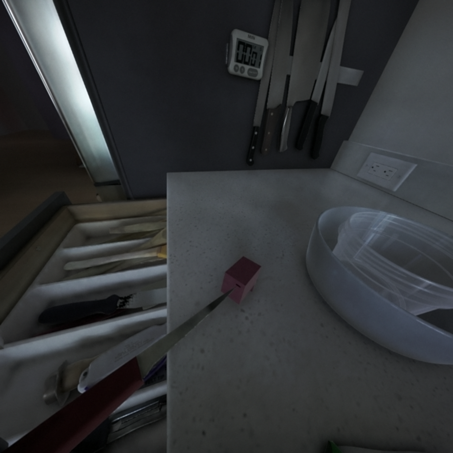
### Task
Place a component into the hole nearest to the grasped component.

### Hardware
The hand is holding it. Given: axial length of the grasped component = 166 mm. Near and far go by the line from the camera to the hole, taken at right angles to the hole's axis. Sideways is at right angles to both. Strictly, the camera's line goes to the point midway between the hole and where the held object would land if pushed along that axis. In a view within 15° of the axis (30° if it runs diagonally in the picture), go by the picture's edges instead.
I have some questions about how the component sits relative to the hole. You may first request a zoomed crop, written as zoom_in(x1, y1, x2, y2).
zoom_in(180, 250, 280, 350)
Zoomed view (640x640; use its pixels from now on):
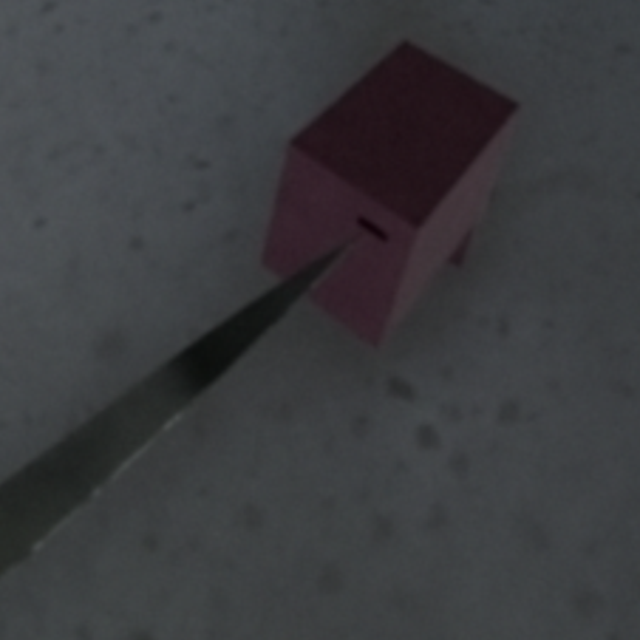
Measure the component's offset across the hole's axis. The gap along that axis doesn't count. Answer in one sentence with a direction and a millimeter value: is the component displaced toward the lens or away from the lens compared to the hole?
It is displaced 4 mm toward the lens.
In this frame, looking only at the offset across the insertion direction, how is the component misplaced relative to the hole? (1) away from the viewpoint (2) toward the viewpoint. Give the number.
2
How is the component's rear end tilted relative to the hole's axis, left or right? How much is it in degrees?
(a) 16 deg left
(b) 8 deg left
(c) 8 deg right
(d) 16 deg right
b
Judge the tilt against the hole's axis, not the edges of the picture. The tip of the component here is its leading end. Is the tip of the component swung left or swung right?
It's swung right.
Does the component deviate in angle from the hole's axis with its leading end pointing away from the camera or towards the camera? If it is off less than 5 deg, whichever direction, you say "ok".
towards
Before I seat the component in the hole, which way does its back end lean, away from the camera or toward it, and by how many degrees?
Away from the camera, by 11 degrees.
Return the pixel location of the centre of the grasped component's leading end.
(363, 232)
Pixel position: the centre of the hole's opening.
(372, 228)
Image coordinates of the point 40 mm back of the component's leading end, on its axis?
(111, 435)
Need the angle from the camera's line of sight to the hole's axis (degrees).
48 deg
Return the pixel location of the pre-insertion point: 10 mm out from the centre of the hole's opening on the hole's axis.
(334, 271)
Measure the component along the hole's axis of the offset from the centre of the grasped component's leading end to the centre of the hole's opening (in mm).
5 mm
